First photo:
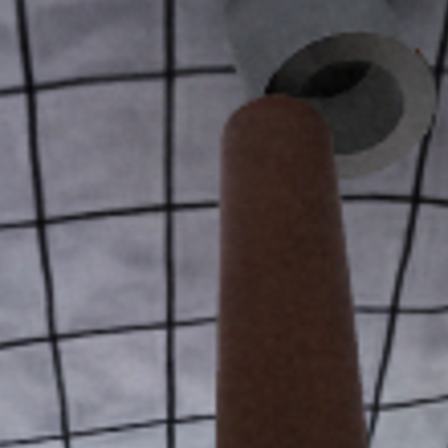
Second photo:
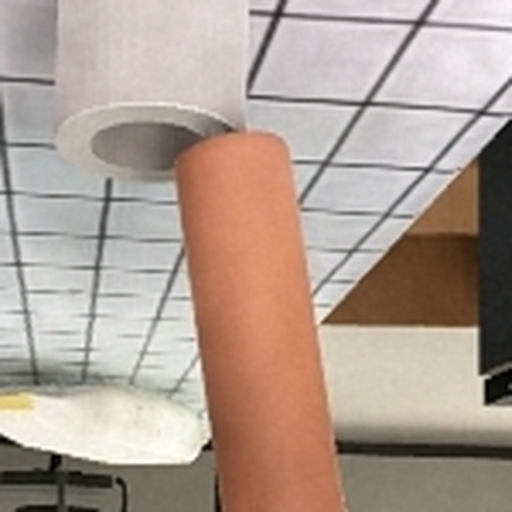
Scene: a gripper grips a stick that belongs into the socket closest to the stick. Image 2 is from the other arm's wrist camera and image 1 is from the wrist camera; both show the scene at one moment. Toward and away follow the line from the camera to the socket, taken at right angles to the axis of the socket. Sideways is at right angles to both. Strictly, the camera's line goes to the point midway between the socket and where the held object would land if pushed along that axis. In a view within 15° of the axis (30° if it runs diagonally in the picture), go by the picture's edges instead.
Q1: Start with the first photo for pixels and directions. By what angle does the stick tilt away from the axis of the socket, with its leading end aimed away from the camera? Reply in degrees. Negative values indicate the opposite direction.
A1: 4

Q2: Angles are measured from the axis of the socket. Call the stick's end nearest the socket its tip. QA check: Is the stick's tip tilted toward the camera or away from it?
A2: The tip is tilted 4° away from the camera.

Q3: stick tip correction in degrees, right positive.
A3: -9

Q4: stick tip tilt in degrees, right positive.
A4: 9
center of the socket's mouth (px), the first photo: (348, 108)
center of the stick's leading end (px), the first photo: (276, 137)
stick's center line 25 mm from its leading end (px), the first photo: (278, 194)
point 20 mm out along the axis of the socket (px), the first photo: (370, 151)
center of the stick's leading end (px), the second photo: (230, 152)
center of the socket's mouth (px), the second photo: (149, 147)
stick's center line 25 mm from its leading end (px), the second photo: (247, 262)
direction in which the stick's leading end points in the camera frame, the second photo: [-0.14, -0.99, 0.07]
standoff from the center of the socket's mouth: 2.7 mm
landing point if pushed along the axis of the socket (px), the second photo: (230, 141)
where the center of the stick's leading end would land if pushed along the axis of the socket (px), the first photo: (274, 132)

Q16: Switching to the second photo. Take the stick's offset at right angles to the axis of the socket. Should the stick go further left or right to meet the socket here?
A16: left

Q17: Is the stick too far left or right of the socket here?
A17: right
